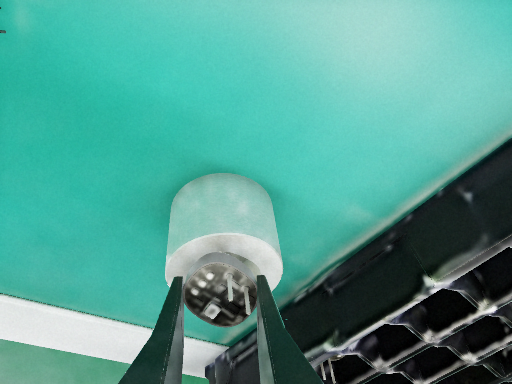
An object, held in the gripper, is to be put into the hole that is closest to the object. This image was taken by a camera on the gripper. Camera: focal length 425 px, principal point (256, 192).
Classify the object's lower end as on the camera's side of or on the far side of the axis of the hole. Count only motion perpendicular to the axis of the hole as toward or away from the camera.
camera's side
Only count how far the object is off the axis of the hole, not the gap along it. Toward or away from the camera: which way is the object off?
Toward the camera
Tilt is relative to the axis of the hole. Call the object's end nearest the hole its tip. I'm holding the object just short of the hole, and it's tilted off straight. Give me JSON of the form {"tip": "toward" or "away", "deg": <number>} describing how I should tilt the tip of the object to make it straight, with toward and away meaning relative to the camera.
{"tip": "toward", "deg": 23}
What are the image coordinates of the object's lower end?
(221, 281)
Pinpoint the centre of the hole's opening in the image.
(224, 275)
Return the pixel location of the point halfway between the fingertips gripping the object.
(221, 302)
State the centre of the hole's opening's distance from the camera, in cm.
17.4 cm
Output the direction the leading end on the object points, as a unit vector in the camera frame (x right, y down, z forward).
[-0.09, -0.30, 0.95]
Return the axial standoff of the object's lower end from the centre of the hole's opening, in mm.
5.1
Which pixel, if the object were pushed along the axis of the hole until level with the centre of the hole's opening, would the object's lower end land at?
(220, 271)
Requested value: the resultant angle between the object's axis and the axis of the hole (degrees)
23
